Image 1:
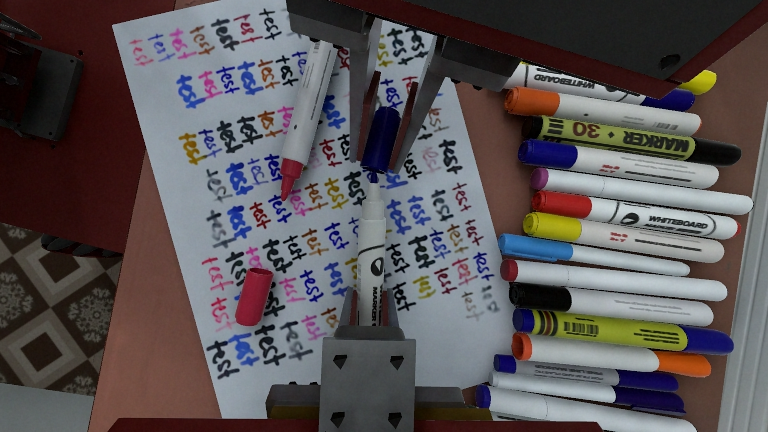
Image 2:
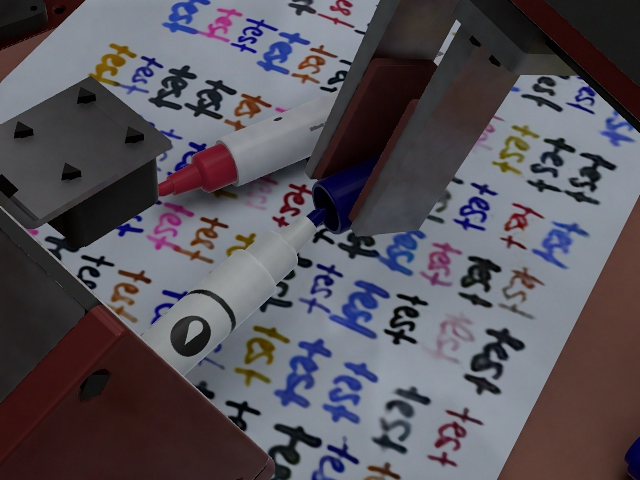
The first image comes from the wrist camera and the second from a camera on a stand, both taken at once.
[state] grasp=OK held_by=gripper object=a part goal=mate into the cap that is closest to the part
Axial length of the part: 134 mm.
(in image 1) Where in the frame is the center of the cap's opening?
[373, 170]

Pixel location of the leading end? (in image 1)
[374, 170]

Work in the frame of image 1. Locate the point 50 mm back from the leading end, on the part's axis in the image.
[371, 255]

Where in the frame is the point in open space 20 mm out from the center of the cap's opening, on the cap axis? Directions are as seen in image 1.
[364, 204]

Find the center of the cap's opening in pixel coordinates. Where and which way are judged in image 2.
[326, 209]

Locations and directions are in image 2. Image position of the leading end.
[326, 208]

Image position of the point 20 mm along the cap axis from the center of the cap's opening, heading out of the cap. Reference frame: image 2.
[264, 236]

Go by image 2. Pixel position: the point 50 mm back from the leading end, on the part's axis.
[195, 325]

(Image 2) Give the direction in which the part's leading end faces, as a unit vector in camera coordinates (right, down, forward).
[0.71, -0.64, 0.31]

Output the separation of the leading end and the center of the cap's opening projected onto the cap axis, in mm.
0.3 mm

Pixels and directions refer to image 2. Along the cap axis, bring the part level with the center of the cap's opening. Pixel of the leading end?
[327, 208]

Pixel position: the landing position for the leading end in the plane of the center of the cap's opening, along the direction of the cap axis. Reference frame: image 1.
[374, 170]

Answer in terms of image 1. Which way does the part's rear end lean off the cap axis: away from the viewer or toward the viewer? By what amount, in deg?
away, 11 degrees

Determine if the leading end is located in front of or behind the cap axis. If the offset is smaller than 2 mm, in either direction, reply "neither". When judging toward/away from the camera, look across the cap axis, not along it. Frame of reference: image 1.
neither

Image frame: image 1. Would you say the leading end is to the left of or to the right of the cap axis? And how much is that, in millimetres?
right, 0.6 mm

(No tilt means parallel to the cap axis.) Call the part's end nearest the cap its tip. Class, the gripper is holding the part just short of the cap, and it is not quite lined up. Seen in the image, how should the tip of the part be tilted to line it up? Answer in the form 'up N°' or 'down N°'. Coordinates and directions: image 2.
down 17°
